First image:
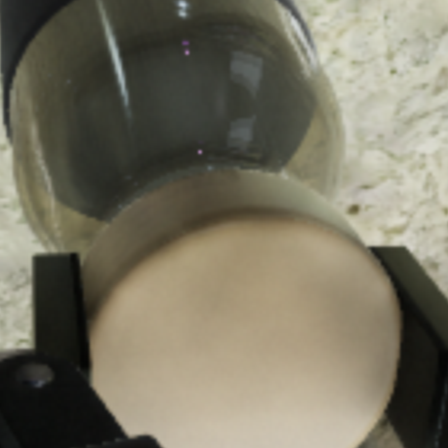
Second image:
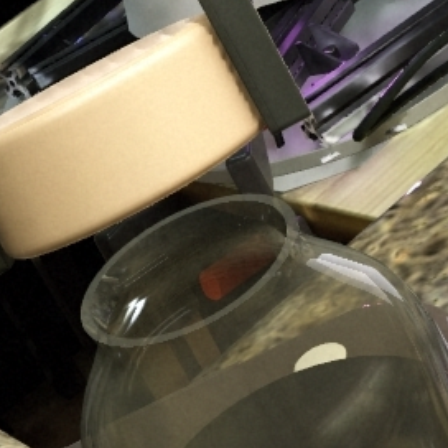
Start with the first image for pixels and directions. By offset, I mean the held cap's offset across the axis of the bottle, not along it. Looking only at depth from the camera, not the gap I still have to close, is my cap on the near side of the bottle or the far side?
It's on the near side.
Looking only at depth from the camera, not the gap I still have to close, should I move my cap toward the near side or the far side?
Toward the far side.
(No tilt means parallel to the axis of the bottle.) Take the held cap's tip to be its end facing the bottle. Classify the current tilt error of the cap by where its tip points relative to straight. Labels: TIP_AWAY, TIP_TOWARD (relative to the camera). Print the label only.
TIP_AWAY
